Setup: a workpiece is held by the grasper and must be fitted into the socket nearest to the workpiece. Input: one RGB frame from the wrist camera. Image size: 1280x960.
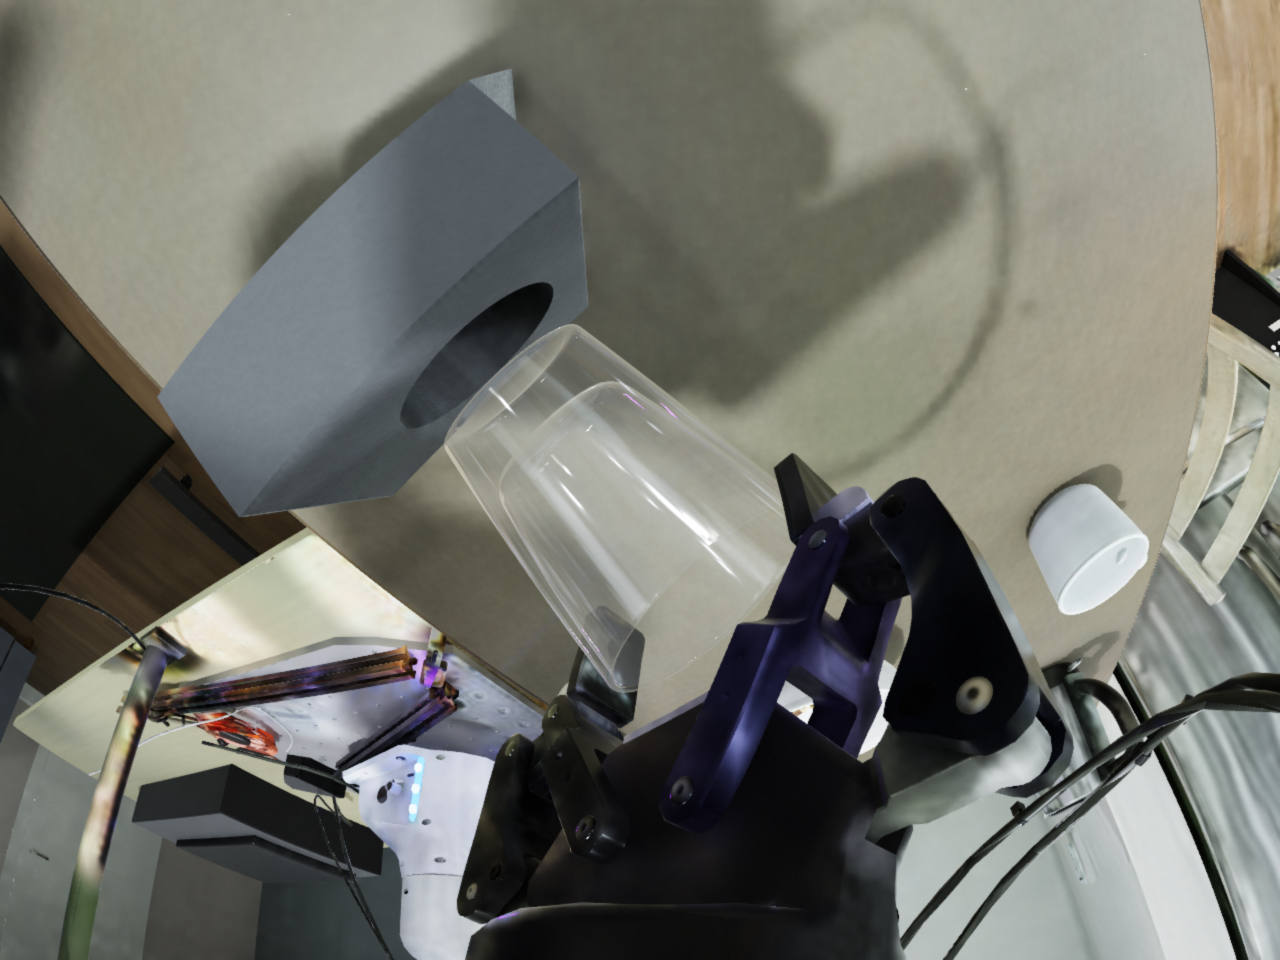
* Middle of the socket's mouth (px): (478, 357)
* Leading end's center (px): (509, 385)
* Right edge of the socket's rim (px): (553, 289)
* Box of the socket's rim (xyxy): [400, 282, 552, 428]
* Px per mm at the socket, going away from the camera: 0.9
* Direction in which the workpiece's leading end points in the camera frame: [-0.68, -0.73, -0.07]
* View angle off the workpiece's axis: 79°
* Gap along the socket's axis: 13.4 mm
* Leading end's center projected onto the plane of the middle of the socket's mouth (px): (478, 352)
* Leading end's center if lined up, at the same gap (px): (509, 390)
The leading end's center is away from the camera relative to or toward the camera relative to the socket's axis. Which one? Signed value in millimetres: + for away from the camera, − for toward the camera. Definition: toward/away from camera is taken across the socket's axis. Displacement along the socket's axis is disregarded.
-4.2
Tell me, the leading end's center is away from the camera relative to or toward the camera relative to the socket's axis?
Toward
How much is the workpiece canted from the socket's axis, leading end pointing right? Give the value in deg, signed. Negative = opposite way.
0
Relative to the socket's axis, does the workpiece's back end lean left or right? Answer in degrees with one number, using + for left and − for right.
0
